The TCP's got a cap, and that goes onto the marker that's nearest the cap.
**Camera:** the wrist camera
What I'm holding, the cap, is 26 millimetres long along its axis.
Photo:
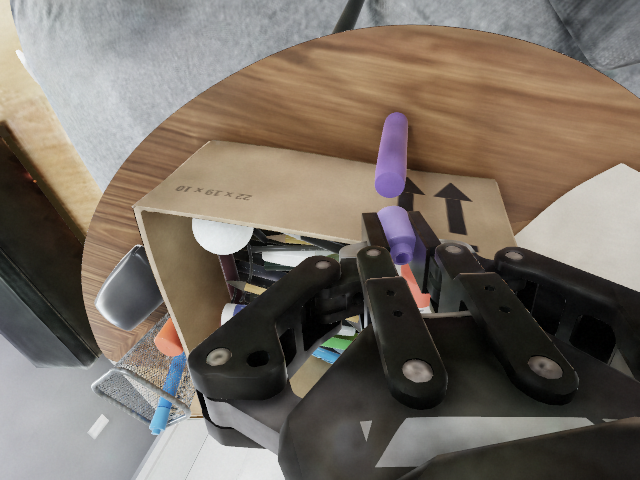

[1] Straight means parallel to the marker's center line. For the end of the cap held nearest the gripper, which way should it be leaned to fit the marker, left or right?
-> left

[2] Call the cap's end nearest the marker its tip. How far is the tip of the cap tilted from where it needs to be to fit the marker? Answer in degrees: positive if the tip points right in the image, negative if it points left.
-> -14.5°

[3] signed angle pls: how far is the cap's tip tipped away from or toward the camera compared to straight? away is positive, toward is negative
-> -6.6°

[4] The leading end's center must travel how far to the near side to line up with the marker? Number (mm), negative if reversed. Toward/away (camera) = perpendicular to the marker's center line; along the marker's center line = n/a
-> 2.5

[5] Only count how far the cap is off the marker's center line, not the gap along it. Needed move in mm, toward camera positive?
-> 2.5 mm

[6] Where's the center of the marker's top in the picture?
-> (389, 185)

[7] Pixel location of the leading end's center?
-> (390, 218)

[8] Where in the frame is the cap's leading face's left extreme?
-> (374, 218)

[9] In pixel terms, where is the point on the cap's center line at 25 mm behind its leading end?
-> (401, 257)

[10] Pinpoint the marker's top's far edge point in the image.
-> (387, 198)

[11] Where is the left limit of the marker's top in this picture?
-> (374, 183)

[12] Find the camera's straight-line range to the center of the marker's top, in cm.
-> 19.1 cm

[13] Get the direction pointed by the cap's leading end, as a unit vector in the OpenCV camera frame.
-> [-0.03, -0.70, 0.71]

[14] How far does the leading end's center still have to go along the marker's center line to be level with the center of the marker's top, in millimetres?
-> 26.3 mm

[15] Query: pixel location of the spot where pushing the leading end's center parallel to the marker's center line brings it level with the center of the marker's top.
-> (394, 190)

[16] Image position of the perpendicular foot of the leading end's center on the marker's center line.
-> (385, 212)
